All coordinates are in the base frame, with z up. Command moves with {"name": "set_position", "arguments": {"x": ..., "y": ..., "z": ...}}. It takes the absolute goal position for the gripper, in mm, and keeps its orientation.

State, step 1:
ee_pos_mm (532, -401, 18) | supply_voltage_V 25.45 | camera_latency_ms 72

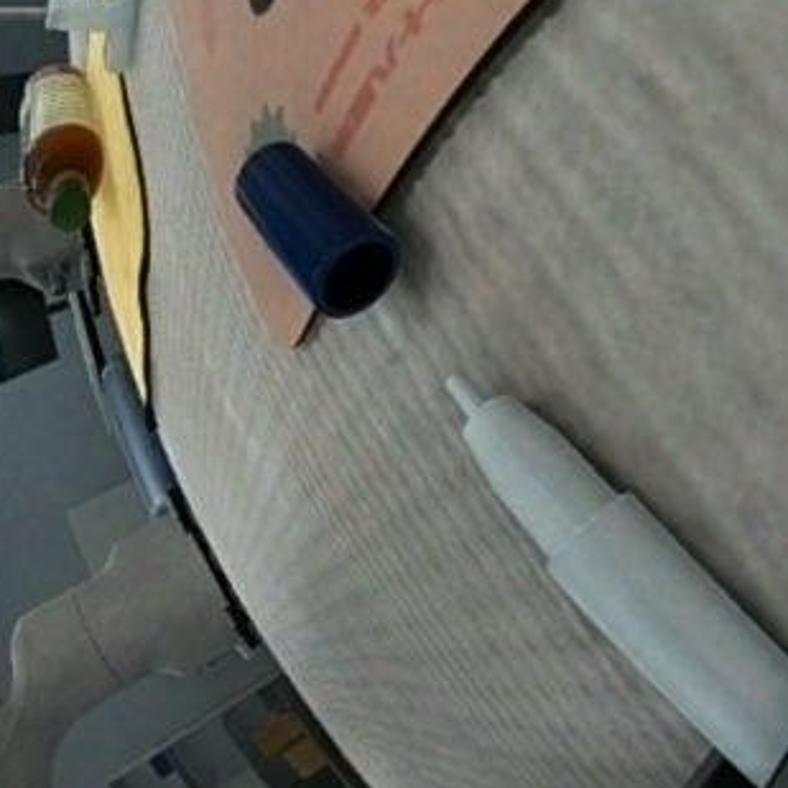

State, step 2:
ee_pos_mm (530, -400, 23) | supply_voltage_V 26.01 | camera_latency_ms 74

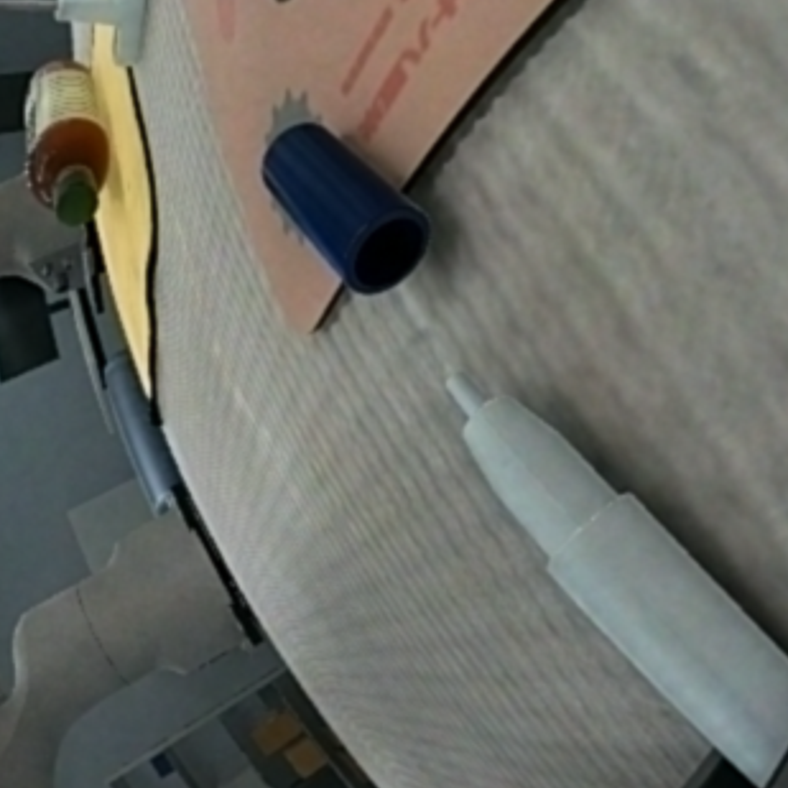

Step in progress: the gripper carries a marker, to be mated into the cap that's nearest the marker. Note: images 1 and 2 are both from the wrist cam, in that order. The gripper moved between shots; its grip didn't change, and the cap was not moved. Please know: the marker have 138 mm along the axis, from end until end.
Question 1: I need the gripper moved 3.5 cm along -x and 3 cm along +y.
{"name": "set_position", "arguments": {"x": 495, "y": -370, "z": 23}}
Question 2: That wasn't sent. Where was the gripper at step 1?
(532, -401, 18)
